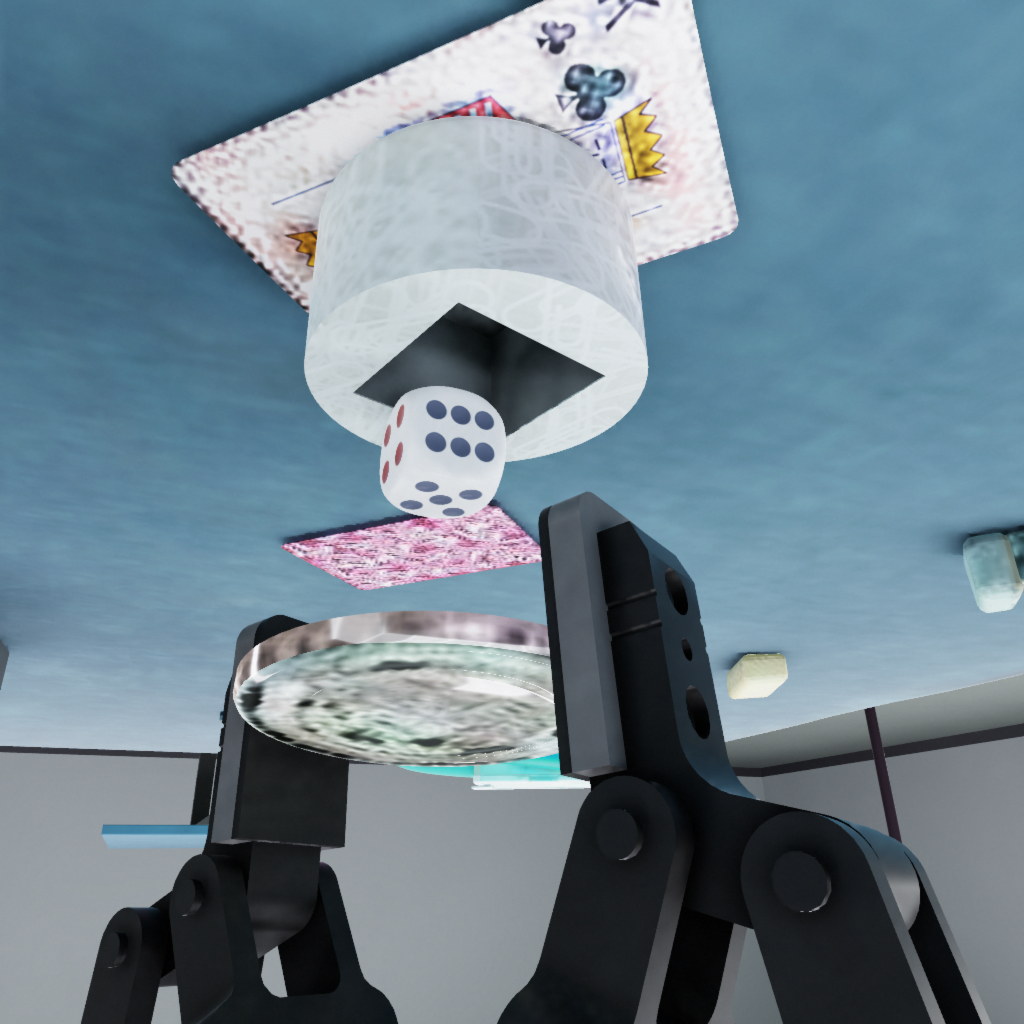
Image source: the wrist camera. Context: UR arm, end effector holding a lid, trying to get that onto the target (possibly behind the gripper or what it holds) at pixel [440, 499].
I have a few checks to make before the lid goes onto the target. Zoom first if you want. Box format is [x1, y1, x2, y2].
[130, 340, 750, 960]
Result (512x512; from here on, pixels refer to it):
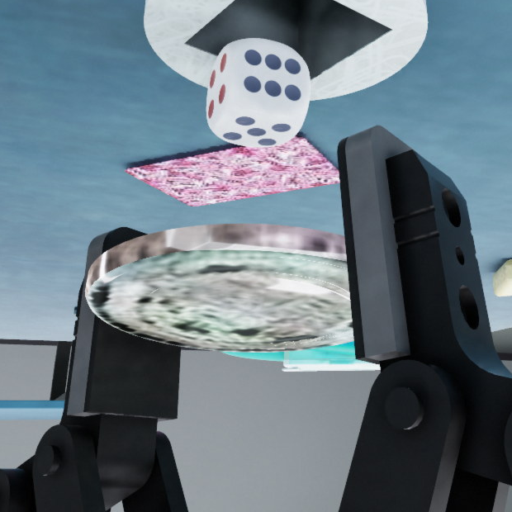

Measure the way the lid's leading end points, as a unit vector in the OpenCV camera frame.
[-0.01, -0.84, 0.53]

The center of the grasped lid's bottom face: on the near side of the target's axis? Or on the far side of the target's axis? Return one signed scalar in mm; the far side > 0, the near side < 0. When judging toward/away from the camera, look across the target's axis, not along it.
4.0

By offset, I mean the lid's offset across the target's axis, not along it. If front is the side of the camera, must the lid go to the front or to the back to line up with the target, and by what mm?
To the front, 4.0 mm.

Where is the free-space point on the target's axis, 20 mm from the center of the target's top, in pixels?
[254, 226]

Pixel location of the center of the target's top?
[256, 132]

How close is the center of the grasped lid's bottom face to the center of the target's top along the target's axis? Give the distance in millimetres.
31.4 mm

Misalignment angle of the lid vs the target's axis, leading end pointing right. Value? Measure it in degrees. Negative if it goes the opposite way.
1

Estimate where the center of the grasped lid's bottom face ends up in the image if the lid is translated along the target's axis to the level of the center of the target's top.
[255, 140]

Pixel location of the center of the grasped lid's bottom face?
[252, 291]

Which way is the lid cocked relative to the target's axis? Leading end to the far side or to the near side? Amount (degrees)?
Far side, 8°

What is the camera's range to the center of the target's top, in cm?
13.4 cm
